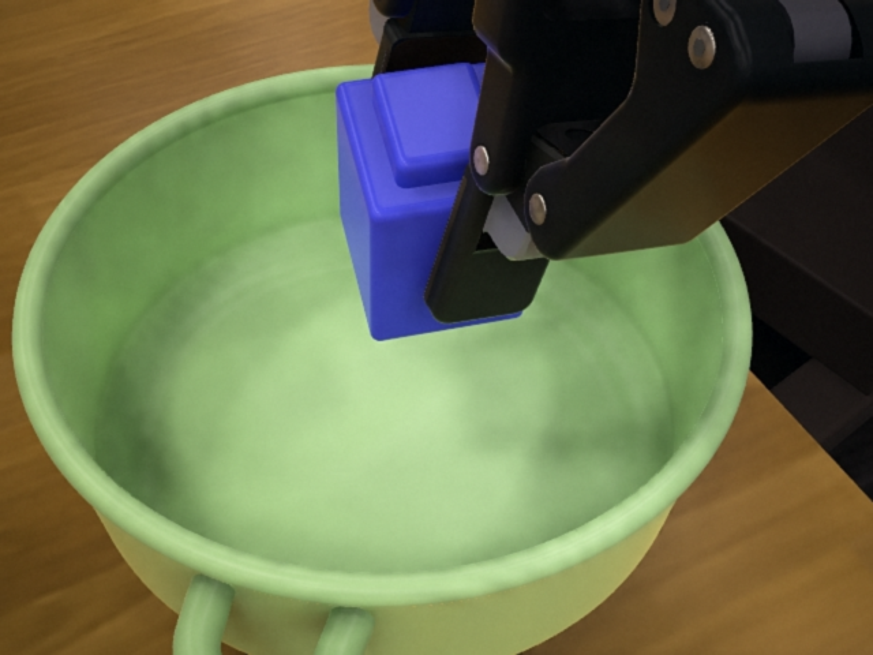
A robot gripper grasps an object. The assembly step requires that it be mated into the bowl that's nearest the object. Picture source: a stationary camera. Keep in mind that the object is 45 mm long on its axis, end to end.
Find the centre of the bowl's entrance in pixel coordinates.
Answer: (385, 276)

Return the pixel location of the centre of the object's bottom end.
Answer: (429, 265)

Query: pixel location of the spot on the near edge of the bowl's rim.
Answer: (377, 572)

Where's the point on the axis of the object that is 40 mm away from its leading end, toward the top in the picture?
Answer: (435, 131)

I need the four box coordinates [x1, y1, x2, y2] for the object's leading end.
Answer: [339, 192, 524, 346]

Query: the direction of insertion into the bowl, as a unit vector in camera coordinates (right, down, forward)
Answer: [-0.02, 0.68, 0.73]

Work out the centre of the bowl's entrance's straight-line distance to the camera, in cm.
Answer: 27.9 cm

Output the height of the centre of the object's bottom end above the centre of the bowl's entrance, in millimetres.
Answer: 4 mm

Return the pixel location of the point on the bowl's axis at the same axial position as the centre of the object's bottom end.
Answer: (384, 262)

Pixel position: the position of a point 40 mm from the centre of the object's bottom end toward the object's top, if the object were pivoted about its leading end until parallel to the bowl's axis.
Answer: (433, 114)

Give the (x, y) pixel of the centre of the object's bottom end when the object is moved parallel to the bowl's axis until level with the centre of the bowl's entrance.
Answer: (428, 280)

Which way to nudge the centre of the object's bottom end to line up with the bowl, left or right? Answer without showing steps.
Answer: Left

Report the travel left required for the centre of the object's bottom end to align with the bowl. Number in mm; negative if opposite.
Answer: 9

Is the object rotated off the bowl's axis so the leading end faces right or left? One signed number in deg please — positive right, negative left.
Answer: -1

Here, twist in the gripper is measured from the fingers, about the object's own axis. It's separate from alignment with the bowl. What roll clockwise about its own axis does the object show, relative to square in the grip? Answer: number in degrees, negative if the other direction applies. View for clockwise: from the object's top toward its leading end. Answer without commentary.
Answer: 9

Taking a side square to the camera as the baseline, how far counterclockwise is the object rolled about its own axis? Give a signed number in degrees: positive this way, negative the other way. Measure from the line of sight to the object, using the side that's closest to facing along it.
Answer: 15

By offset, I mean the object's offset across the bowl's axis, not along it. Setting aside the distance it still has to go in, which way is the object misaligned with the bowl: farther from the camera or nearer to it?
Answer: Nearer

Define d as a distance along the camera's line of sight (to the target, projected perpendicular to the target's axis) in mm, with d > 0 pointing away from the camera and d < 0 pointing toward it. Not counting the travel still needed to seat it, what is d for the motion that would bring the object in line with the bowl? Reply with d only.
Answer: 1

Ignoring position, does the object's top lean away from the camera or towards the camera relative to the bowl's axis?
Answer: Towards

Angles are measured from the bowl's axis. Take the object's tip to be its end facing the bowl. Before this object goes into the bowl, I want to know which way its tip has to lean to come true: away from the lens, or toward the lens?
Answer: Toward the lens

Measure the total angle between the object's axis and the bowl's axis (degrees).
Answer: 7°
